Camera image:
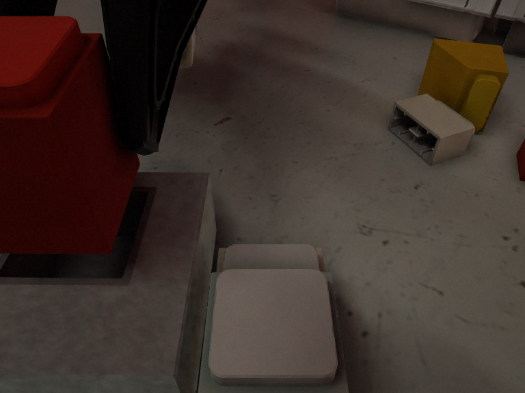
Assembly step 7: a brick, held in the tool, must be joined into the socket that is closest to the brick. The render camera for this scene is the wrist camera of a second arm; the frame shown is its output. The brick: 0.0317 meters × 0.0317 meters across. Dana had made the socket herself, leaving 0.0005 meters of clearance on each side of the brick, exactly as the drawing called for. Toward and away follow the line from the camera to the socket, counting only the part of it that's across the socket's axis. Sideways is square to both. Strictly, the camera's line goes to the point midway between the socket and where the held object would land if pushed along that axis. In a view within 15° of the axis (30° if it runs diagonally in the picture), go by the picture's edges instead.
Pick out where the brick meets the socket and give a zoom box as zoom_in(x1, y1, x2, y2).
zoom_in(0, 30, 320, 350)
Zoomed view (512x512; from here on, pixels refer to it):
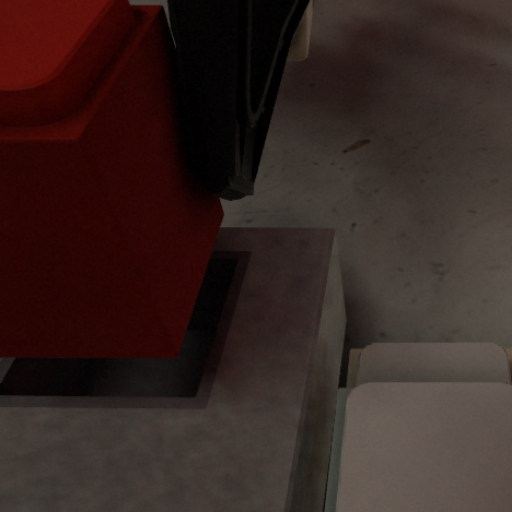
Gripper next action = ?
Shift the brick 3.3 mm to the far side. Then push it straight in.
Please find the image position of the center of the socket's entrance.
(128,320)
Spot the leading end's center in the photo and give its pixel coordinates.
(106,278)
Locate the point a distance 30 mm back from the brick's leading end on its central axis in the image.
(25,120)
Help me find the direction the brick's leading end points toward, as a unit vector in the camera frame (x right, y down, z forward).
[0.01, 0.70, 0.72]
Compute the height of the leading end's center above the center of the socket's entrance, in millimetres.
13.4 mm
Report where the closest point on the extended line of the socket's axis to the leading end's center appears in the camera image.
(103,266)
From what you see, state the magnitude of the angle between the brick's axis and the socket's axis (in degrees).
2°
